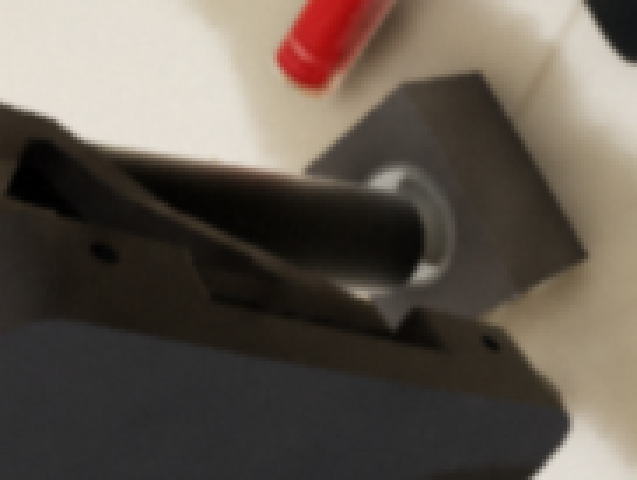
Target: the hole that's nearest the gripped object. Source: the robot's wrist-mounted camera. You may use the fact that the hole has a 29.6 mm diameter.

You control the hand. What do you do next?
Tilt the gripped object's back end 14° toward the bottom of the picture and 6° further from the camera, pivoting on its leading end. Shift the gripped object 2 mm toward the top of the picture and 5 mm nearer to the camera. Then push it straight in.
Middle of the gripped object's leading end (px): (382, 241)
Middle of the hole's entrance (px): (402, 225)
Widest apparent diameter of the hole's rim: 113 px
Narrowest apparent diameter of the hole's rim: 87 px
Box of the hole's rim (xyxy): [358, 169, 449, 281]
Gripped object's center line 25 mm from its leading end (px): (321, 236)
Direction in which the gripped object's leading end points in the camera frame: [0.78, 0.11, 0.62]
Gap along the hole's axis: 4 mm
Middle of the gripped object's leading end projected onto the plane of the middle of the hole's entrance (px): (391, 238)
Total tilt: 15°
